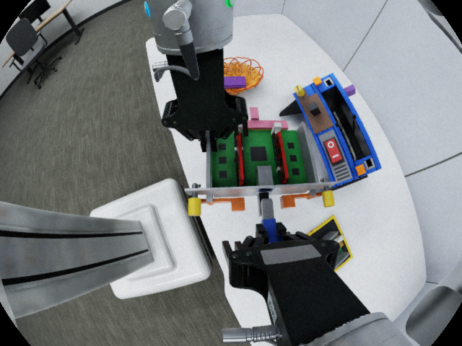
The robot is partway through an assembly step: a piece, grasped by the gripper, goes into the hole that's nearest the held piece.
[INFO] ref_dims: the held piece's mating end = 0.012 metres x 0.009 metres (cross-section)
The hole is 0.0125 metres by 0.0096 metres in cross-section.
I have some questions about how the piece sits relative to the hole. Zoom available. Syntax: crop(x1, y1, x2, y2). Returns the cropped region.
crop(210, 150, 310, 250)
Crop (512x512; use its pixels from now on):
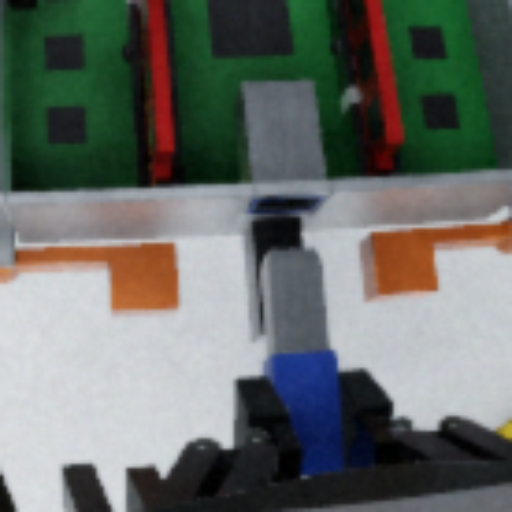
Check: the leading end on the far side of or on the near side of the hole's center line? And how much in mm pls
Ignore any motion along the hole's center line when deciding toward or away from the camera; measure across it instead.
Can't tell exactly from this view: somewhere between 11.0 mm to the near side and 4.0 mm to the far side. I'd look again from closer, or from another side.
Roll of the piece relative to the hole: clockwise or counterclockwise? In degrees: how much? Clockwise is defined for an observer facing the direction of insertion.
Hard to tell from this view: probably between 18° clockwise and 14° counterclockwise. I'd look again from closer, or from another side.
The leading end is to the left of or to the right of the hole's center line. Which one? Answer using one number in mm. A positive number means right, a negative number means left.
-0.1
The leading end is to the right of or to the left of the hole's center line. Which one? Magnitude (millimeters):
left, 0.1 mm
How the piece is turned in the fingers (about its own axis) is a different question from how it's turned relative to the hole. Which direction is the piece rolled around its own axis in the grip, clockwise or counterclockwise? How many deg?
Hard to tell from this view: somewhere between 22° clockwise and 10° counterclockwise. A closer look or another angle would help.
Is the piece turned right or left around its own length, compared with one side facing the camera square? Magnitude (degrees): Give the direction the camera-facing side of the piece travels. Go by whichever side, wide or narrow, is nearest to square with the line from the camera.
Can't tell exactly from this view: somewhere between 0° and 33° right. I'd look again from closer, or from another side.
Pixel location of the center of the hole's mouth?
[285, 205]
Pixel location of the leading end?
[289, 252]
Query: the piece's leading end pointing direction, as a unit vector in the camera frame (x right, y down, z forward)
[-0.04, -0.93, 0.37]
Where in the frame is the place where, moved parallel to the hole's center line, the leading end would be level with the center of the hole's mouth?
[284, 201]
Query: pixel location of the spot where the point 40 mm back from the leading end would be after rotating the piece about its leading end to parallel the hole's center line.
[303, 433]
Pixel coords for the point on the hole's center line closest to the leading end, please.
[290, 255]
